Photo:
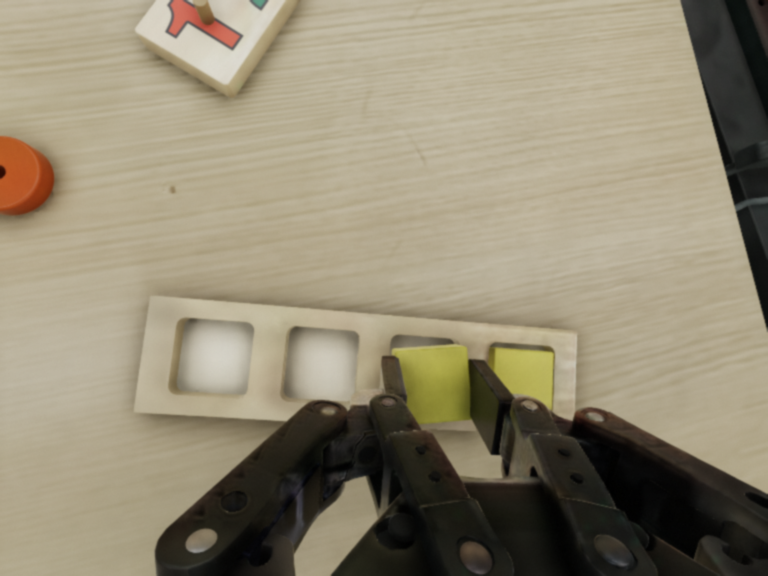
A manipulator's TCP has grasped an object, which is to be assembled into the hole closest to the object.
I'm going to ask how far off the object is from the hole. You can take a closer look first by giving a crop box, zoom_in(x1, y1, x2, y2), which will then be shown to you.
zoom_in(340, 260, 510, 430)
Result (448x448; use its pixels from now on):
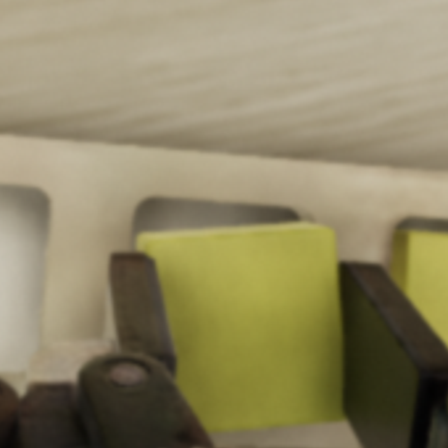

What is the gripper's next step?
Turn the object 8° clockwise, as seen from its back end. Then slide it straight in.

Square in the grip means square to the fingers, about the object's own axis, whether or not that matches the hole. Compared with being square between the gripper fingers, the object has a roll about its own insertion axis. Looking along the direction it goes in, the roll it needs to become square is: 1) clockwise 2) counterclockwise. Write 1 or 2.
1

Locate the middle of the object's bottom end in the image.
(228, 315)

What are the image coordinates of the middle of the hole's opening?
(220, 297)

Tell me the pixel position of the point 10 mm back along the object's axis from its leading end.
(240, 324)

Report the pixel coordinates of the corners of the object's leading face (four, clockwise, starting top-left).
(134, 233), (307, 221), (321, 397), (146, 412)

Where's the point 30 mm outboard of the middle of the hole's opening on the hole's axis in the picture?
(259, 321)

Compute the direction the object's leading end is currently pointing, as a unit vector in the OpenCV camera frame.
[-0.09, 0.09, 0.99]

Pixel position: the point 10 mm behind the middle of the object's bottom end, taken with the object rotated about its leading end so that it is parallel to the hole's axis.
(241, 324)

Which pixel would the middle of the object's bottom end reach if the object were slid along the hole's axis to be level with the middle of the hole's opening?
(211, 304)

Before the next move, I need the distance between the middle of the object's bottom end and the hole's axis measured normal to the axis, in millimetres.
2.1
